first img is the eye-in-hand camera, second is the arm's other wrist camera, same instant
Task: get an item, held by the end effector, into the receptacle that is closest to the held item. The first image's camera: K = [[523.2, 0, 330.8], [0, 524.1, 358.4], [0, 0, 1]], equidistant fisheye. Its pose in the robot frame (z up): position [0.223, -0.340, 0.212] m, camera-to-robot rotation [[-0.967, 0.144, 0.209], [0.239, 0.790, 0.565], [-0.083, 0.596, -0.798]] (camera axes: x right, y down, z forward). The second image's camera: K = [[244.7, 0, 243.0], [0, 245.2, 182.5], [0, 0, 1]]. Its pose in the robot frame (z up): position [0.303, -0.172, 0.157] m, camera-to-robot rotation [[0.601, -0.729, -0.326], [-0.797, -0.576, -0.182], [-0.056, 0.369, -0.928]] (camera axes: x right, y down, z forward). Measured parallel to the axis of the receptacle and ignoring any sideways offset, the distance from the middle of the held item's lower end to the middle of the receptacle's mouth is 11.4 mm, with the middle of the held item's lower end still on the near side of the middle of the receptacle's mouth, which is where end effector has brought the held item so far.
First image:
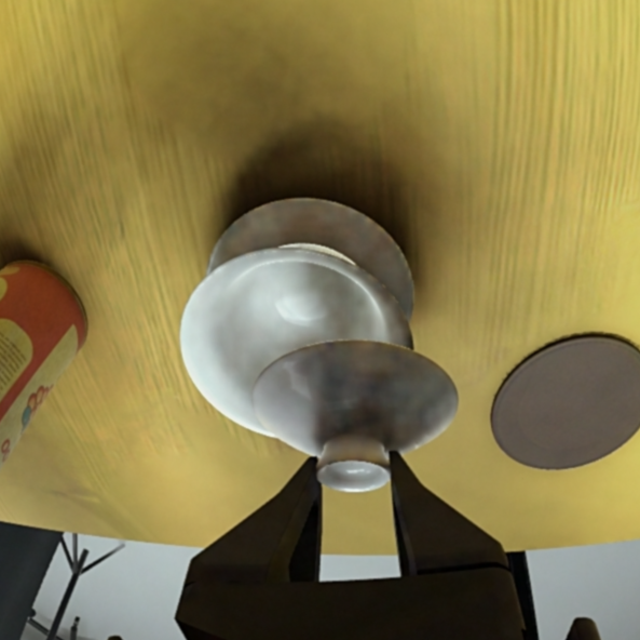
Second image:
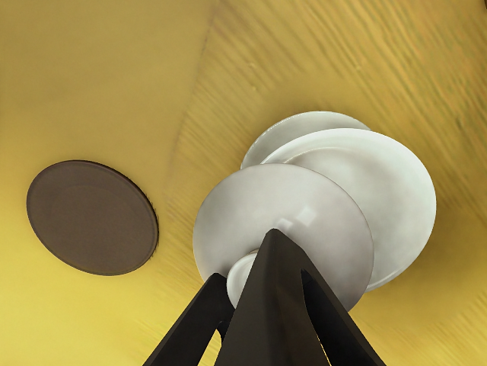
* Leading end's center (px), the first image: [354, 405]
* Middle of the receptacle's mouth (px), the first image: [294, 357]
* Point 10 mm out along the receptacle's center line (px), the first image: [290, 373]
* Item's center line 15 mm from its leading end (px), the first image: [354, 441]
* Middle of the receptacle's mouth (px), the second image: [331, 227]
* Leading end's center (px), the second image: [275, 250]
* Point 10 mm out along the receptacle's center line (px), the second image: [337, 240]
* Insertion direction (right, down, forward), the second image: [0.06, -0.37, 0.93]
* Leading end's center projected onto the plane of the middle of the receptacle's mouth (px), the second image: [274, 235]
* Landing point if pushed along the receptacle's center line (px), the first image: [356, 385]
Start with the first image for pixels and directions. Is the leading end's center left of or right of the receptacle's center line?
Right
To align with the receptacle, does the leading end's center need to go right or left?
Left
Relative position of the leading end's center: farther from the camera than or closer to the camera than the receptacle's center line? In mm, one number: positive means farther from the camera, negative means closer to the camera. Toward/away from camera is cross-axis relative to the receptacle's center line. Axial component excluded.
8.9
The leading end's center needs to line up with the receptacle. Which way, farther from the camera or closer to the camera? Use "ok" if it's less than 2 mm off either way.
Closer
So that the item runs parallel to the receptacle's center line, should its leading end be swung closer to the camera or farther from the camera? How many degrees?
14° farther
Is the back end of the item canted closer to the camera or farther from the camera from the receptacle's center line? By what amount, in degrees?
14° farther
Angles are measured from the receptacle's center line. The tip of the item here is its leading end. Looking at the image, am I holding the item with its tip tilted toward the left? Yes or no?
Yes
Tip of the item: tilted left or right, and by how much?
Left by 4°
